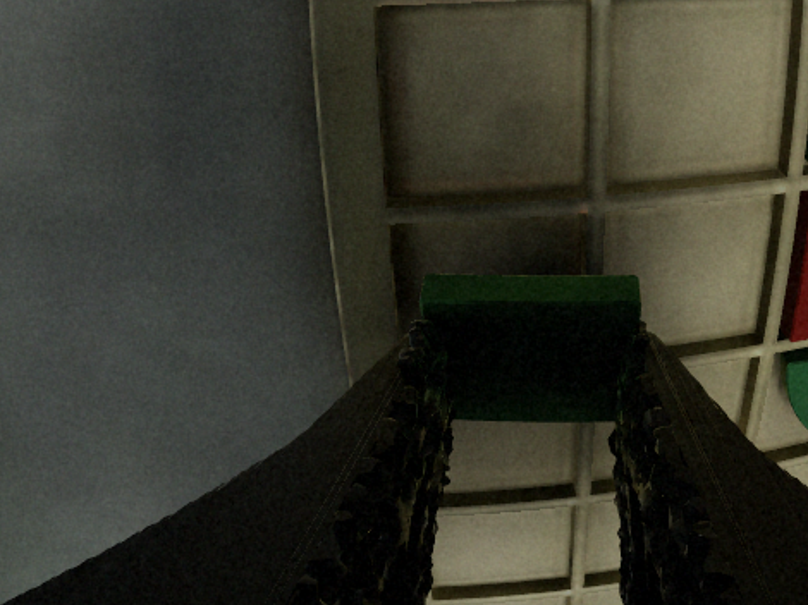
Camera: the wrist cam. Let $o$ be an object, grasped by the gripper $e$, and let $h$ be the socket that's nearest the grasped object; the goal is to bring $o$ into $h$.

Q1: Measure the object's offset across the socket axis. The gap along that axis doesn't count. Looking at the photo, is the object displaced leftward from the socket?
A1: No
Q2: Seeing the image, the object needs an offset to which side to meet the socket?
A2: The left
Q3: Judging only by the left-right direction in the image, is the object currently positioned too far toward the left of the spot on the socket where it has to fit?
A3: No
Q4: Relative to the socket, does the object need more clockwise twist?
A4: Yes.
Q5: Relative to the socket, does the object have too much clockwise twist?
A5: No.
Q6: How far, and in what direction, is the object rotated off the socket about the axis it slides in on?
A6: 2 degrees counterclockwise
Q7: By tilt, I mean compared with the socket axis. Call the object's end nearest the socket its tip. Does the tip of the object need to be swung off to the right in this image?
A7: No.
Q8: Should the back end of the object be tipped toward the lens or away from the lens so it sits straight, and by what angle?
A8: Toward the lens, 14°
